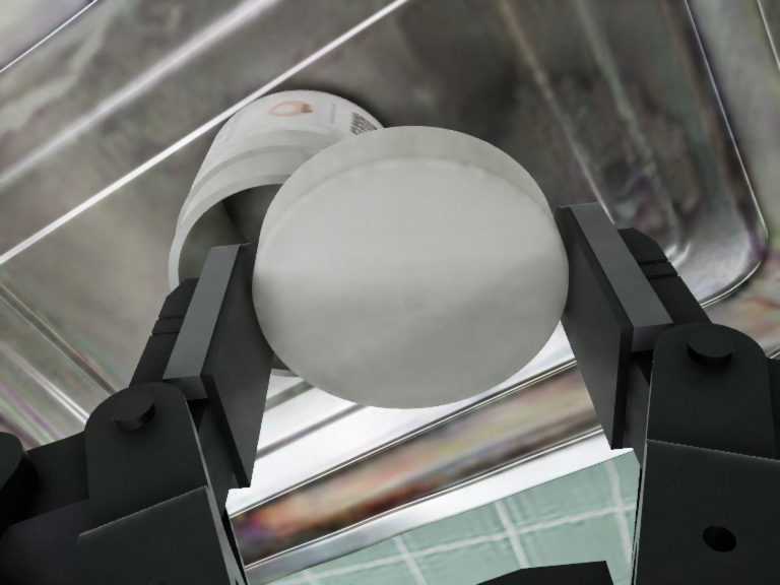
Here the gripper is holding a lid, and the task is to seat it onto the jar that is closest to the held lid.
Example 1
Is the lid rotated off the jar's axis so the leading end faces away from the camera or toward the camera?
Toward

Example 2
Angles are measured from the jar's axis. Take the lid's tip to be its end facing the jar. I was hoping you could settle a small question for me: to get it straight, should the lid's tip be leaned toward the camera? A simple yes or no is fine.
No

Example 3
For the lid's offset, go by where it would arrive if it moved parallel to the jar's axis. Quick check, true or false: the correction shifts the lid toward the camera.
False

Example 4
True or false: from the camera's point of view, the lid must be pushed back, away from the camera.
True

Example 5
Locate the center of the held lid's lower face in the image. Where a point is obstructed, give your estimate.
(407, 262)

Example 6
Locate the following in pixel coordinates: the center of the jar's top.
(290, 285)

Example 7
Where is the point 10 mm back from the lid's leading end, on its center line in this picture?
(410, 297)

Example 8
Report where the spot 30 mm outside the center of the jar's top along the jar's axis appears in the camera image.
(272, 389)

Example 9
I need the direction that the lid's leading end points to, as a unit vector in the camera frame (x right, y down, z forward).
[-0.03, -0.62, 0.79]

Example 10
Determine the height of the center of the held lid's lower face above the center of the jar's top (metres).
0.0047 m

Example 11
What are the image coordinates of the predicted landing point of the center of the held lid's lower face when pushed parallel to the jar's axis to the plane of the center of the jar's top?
(406, 249)
